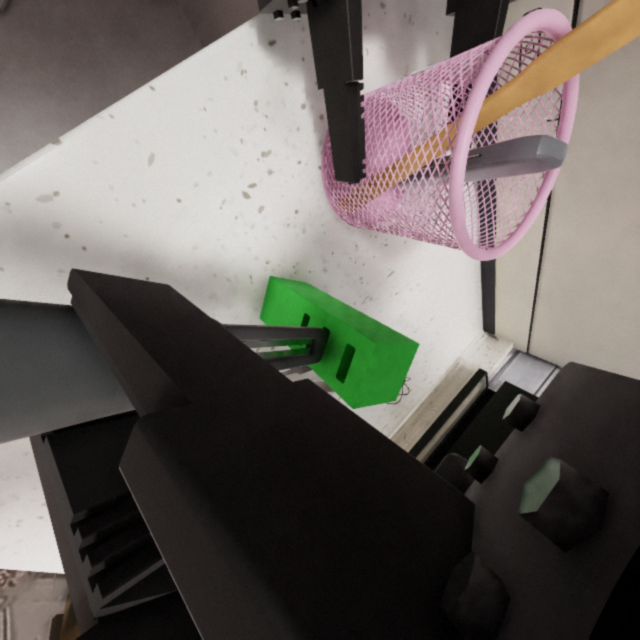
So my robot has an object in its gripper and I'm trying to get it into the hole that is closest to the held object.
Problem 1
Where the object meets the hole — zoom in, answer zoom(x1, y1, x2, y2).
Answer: zoom(190, 250, 360, 420)
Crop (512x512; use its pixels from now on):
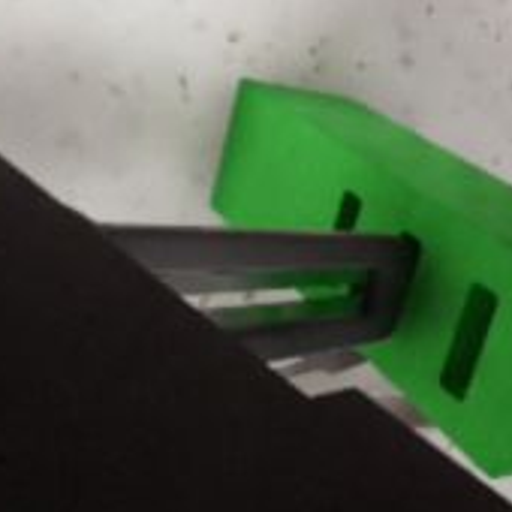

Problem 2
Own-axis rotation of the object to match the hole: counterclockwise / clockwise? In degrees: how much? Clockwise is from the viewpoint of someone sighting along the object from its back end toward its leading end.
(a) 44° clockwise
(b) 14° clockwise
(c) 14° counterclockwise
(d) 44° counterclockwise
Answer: b

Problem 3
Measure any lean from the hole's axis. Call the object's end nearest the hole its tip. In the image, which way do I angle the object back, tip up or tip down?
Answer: Tip down

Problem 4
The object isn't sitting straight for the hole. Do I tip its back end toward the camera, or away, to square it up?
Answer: Away

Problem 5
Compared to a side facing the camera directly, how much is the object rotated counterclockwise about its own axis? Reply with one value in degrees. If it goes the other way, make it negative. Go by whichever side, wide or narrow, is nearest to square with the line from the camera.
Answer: -16
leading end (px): (393, 285)
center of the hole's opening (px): (397, 285)
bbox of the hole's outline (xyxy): [372, 228, 424, 342]
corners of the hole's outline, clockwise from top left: (402, 228), (424, 243), (392, 342), (372, 324)
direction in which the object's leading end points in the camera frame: [0.50, 0.04, 0.86]
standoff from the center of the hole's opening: 1.1 mm
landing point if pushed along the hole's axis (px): (398, 285)
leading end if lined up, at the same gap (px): (391, 285)
